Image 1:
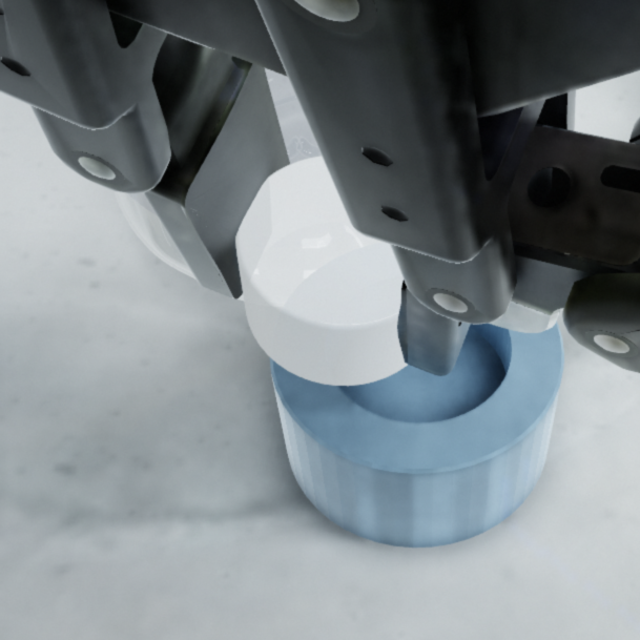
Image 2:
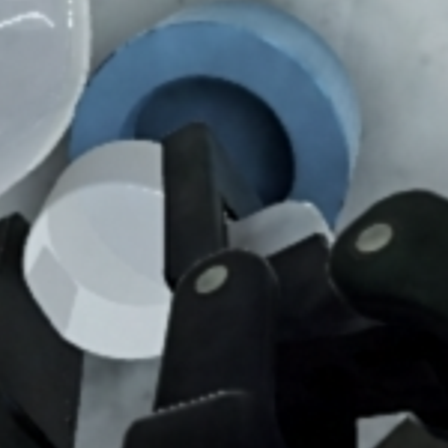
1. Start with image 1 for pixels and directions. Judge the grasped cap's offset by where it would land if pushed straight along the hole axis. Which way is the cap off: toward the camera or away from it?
Away from the camera, 2.1 mm.
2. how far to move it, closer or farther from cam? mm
closer, 2.1 mm
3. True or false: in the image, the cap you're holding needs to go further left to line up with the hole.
False
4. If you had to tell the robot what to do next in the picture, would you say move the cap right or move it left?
I'd say move it right.
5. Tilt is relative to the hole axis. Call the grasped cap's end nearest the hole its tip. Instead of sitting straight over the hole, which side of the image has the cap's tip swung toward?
Left
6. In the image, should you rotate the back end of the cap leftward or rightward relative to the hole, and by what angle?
Leftward, 4°
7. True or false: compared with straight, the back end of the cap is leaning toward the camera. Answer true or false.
true
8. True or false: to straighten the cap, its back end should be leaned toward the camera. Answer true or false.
false
